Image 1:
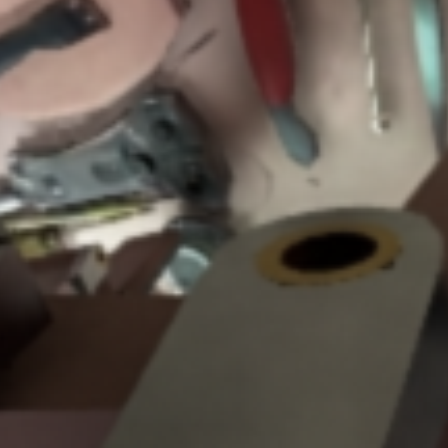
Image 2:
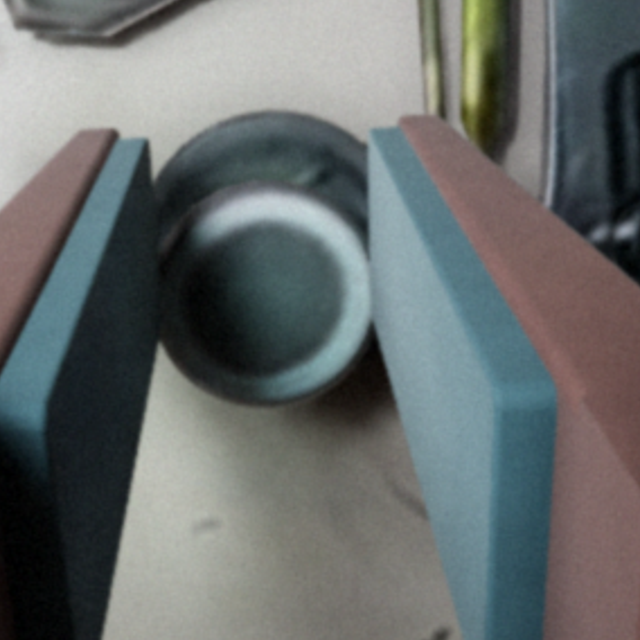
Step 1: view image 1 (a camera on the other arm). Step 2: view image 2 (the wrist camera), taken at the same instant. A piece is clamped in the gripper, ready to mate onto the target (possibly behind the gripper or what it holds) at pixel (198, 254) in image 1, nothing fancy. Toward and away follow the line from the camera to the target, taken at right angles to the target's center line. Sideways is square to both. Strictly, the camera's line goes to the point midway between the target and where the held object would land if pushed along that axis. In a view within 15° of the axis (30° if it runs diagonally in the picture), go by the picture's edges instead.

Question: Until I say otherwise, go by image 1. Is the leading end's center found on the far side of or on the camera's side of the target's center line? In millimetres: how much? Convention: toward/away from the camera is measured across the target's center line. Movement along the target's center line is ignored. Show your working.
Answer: Leading end at [192, 268], target at [198, 254]
Gap along the axis ≈ 10.1 mm
Pushed straight on, it lands at [202, 254]
Its miss has a component of 2.2 px towards the camera
Scale that way ≈ 1.99 px/mm
Offset = 2.2 / 1.99 = 1.1 mm
=> Camera's side, 1.1 mm
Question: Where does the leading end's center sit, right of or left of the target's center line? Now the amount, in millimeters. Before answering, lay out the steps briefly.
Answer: Leading end at [192, 268], target at [198, 254]
Gap along the axis ≈ 10.1 mm
Pushed straight on, it lands at [202, 254]
Its miss has a component of 3.2 px right
Scale that way ≈ 2.74 px/mm
Offset = 3.2 / 2.74 = 1.2 mm
=> Right, 1.2 mm
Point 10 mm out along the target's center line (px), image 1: [188, 268]
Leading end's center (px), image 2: [266, 293]
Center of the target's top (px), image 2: [272, 259]
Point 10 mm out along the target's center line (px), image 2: [268, 278]
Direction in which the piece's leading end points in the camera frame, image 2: [-0.01, -0.14, 0.99]
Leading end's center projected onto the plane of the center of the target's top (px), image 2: [270, 273]
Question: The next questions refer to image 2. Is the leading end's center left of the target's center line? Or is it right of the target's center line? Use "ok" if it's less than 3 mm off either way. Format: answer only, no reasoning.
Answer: ok
